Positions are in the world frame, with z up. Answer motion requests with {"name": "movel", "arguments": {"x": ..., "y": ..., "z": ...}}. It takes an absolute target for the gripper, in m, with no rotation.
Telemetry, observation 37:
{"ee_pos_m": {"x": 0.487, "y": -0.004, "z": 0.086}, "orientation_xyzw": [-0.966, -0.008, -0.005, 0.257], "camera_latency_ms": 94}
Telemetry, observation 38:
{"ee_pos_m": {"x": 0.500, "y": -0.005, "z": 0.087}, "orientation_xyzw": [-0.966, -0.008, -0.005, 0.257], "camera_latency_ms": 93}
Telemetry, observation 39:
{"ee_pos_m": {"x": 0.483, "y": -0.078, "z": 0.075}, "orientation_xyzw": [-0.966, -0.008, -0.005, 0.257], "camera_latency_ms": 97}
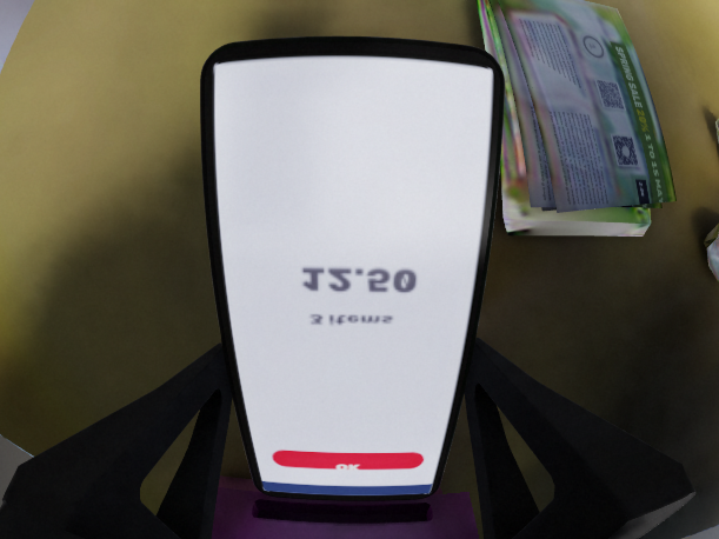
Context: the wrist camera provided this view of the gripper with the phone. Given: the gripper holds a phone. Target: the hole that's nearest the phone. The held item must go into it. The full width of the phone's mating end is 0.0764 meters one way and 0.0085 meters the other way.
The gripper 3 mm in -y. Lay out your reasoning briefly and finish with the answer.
Now at {"x": 0.483, "y": -0.078, "z": 0.075}
Move by {"x": 0.000, "y": -0.003, "z": 0.000}
x: 0.483 + 0.000 = 0.483
y: -0.078 - 0.003 = -0.081
z: 0.075 + 0.000 = 0.075
Answer: {"name": "movel", "arguments": {"x": 0.483, "y": -0.081, "z": 0.075}}

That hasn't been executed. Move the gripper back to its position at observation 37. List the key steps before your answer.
Now at {"x": 0.483, "y": -0.078, "z": 0.075}
Move by {"x": 0.004, "y": 0.074, "z": 0.011}
x: 0.483 + 0.004 = 0.487
y: -0.078 + 0.074 = -0.004
z: 0.075 + 0.011 = 0.086
Answer: {"name": "movel", "arguments": {"x": 0.487, "y": -0.004, "z": 0.086}}
